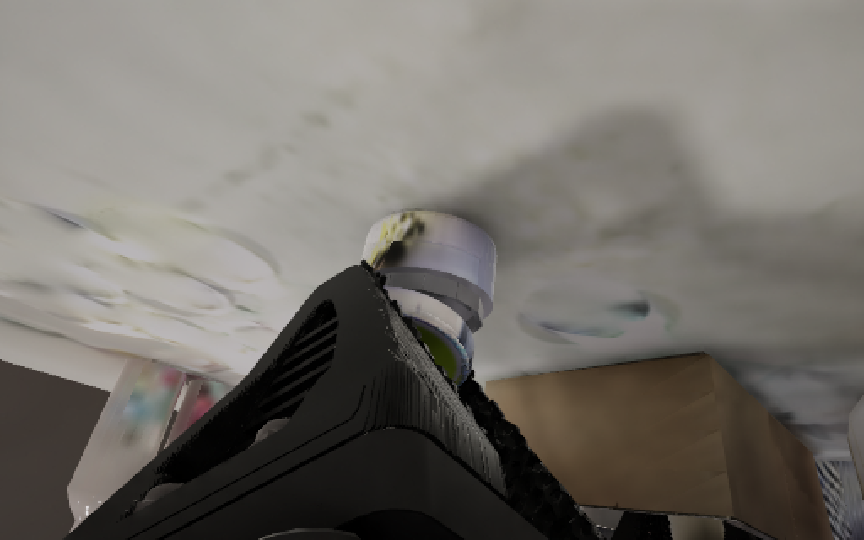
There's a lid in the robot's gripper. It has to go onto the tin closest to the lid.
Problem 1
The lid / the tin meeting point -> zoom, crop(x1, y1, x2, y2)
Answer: crop(290, 200, 550, 460)
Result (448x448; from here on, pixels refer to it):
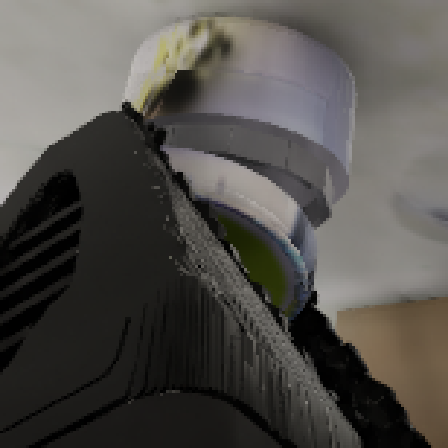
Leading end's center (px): (183,237)
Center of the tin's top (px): (225,201)
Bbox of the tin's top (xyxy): [120, 152, 328, 241]
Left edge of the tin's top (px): (119,183)
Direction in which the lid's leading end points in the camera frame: [0.15, -0.67, 0.72]

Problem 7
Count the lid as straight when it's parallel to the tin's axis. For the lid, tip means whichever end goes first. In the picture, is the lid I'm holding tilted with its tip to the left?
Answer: No

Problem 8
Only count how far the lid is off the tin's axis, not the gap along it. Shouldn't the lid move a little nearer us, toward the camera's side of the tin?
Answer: No

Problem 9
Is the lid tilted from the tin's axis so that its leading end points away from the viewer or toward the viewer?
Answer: Away

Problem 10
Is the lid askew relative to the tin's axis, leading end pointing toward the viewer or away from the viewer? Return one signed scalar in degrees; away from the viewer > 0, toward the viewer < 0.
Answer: +17
